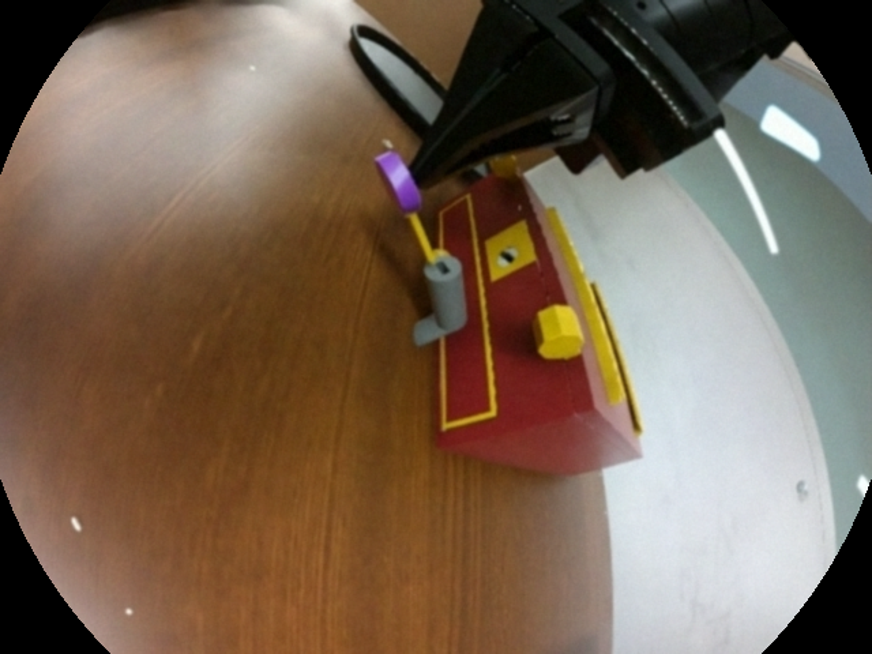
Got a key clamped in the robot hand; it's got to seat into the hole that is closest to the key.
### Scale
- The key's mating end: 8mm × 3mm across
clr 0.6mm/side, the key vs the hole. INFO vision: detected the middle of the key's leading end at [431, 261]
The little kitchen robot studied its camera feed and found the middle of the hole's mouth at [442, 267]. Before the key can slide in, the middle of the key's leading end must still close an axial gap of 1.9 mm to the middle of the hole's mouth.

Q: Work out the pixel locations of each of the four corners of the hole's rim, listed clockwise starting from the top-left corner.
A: [434, 263], [442, 260], [451, 271], [442, 275]
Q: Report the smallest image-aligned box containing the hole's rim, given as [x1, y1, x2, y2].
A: [434, 260, 451, 275]
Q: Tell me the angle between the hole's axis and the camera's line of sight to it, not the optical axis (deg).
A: 48°
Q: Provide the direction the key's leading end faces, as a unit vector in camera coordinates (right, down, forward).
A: [0.33, 0.67, 0.66]
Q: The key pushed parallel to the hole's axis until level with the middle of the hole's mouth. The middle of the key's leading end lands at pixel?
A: [432, 264]
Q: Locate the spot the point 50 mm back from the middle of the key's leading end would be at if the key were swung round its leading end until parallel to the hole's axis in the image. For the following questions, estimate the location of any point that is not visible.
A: [411, 163]
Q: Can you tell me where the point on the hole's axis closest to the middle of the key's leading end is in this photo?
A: [442, 264]
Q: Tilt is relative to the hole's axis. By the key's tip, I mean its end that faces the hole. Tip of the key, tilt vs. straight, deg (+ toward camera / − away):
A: 10°
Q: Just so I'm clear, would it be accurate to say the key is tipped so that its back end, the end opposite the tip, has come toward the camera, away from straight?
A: No
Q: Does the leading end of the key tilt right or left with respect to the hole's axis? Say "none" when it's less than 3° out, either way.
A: Right
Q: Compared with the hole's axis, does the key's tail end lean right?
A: No
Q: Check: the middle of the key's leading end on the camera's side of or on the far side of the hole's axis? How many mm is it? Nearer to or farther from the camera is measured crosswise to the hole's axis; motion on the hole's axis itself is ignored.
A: Far side, 3.2 mm
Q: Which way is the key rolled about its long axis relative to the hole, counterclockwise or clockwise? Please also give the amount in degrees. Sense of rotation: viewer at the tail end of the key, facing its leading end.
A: Can't tell exactly from this view: probably between 9° clockwise and 18° counterclockwise. I'd look again from closer, or from another side.
